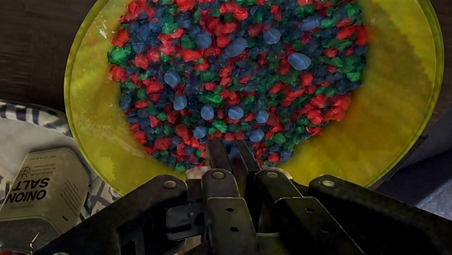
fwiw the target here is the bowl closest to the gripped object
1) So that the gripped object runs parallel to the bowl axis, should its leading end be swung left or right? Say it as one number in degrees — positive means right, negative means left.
+4.6

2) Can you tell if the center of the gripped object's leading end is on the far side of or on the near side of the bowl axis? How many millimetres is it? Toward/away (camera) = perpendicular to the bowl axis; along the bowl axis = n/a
far side, 1 mm
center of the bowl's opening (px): (238, 129)
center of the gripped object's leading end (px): (224, 143)

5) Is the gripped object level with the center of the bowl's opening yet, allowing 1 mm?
no
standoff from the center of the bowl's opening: 9 mm
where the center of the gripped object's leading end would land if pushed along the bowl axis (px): (224, 132)
